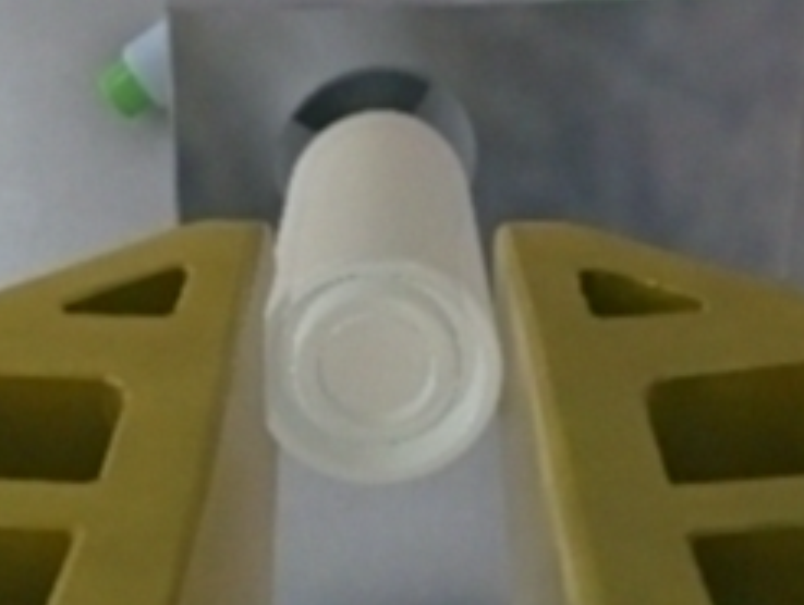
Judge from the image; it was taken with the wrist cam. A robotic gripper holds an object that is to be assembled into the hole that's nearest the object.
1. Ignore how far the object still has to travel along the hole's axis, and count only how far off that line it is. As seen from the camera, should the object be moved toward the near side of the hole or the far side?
near
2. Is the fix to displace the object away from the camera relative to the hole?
No
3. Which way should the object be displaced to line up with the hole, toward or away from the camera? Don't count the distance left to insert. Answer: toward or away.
toward
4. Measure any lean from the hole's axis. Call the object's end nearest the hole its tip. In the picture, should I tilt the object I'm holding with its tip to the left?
Yes
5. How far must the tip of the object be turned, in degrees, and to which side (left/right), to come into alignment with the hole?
4 degrees, left
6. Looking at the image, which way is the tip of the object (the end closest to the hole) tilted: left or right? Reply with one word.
right
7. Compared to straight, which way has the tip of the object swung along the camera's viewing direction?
Away from the camera
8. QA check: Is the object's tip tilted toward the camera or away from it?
The tip is tilted 12° away from the camera.
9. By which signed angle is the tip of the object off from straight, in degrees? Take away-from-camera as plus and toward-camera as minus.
+12°
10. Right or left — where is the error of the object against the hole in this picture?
Left
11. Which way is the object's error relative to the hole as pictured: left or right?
Left
